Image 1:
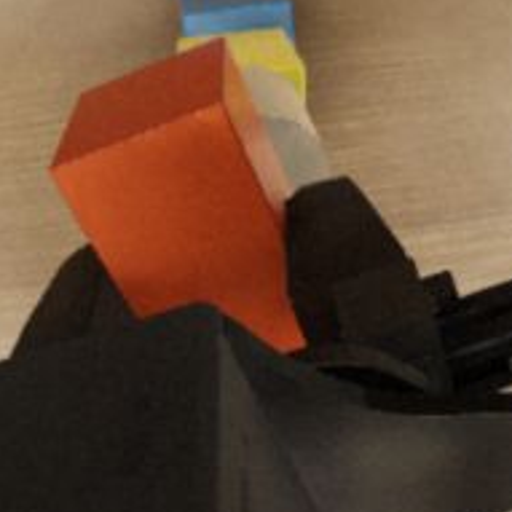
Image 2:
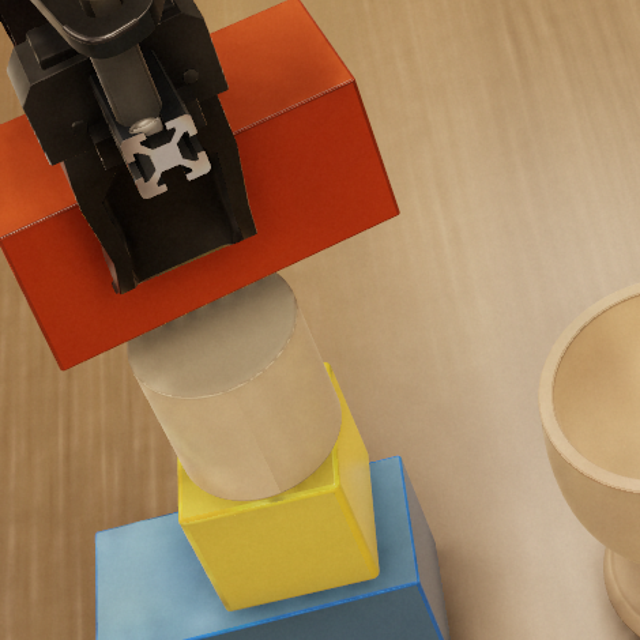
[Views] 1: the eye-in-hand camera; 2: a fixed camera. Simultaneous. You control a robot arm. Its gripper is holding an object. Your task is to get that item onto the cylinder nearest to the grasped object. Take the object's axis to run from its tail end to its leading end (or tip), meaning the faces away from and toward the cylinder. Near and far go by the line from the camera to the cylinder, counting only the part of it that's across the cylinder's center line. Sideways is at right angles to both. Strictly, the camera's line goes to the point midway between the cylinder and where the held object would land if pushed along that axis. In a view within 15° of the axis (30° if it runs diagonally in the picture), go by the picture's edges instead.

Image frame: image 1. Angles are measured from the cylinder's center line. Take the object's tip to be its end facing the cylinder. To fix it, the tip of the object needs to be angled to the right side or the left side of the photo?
It needs to be angled to the left side.
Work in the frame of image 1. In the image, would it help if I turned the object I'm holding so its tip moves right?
No
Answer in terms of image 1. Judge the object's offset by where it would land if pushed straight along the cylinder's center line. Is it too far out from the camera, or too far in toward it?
Too far in toward the camera, 4.0 mm.
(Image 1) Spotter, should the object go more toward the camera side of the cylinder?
No
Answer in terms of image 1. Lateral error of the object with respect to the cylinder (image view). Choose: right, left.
Left
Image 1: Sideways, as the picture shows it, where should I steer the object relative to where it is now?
Further right
